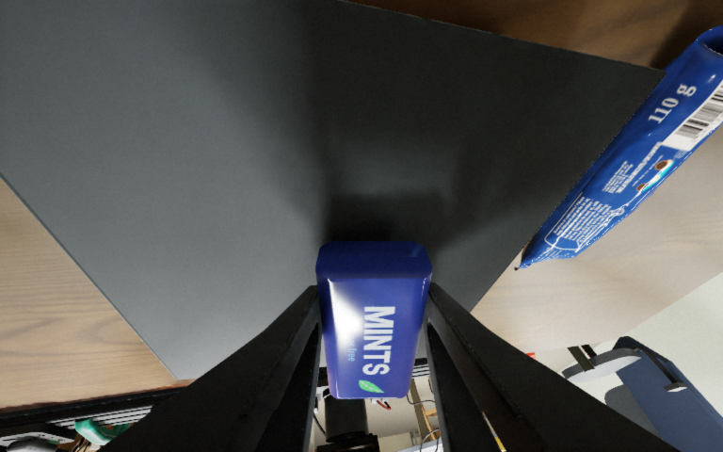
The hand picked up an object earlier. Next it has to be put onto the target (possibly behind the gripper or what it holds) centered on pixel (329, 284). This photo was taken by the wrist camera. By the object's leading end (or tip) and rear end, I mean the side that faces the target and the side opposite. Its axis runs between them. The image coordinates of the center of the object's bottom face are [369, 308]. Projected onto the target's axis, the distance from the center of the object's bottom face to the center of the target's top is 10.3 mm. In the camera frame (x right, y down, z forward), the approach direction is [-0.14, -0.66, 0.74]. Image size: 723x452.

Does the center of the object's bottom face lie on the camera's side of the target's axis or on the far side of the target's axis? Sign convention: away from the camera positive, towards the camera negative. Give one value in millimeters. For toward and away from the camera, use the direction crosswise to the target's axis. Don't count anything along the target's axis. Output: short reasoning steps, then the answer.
Leading end at [369, 308], target at [329, 284]
Gap along the axis ≈ 10.3 mm
Pushed straight on, it lands at [366, 289]
Its miss has a component of 9.6 px away from the camera
Scale that way ≈ 1.2 px/mm
Offset = 9.6 / 1.2 = 8.0 mm
=> 8.0

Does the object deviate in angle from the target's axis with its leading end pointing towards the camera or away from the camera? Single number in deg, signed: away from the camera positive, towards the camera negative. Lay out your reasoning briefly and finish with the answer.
Leading end at [369, 308]
20 mm back along its center line: [371, 347]
If it were straight, that would be at [377, 351]
The difference has a component of 4.0 px towards the camera
At about 1.01 px/mm, that's 4.0 / 1.01 = 4.0 mm
Its rear end leans asin(4.0 / 20) = 12° that way, so its leading end points away from the camera
=> 12

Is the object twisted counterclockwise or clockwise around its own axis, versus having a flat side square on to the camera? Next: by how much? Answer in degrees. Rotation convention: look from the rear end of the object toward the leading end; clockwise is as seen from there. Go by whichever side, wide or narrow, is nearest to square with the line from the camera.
3 degrees clockwise

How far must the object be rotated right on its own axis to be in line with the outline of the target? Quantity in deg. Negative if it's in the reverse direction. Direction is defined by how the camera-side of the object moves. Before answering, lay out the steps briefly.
Across its leading end, its midline runs from [331, 308] to [407, 307]
Matched to the target, that would run from [331, 304] to [406, 311]
So it's rolled about 8° left
=> 8
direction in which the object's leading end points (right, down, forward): [-0.01, -0.51, 0.86]
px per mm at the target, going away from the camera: 1.3
